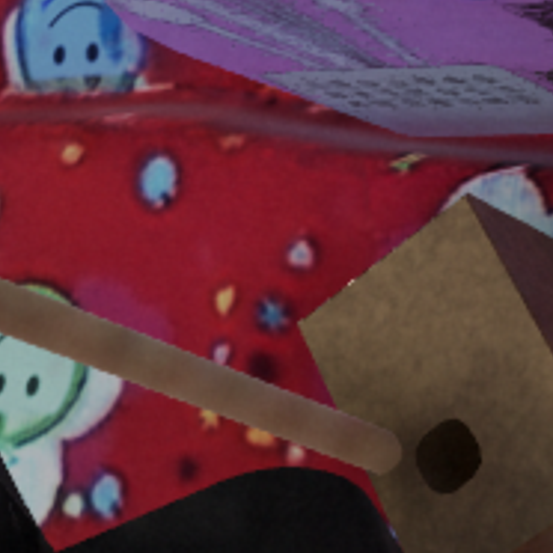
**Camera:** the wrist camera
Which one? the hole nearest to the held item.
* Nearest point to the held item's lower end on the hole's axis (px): (438, 452)
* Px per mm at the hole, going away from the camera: 7.4

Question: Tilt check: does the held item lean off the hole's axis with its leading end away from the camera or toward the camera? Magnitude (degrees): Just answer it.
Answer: Away, 0.4°
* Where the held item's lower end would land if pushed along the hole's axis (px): (396, 457)

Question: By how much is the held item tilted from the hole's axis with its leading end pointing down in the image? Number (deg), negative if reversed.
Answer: 0.6
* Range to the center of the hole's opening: 25.9 cm
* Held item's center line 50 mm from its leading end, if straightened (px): (113, 354)
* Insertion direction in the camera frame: [0.69, 0.33, 0.64]
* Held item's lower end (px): (386, 453)
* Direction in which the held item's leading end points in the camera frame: [0.68, 0.34, 0.65]

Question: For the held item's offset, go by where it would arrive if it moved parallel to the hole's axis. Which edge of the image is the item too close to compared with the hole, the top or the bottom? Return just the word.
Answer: bottom

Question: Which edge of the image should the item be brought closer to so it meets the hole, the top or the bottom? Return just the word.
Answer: top

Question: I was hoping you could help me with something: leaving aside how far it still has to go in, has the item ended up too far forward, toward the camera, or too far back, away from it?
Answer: back
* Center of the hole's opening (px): (447, 456)
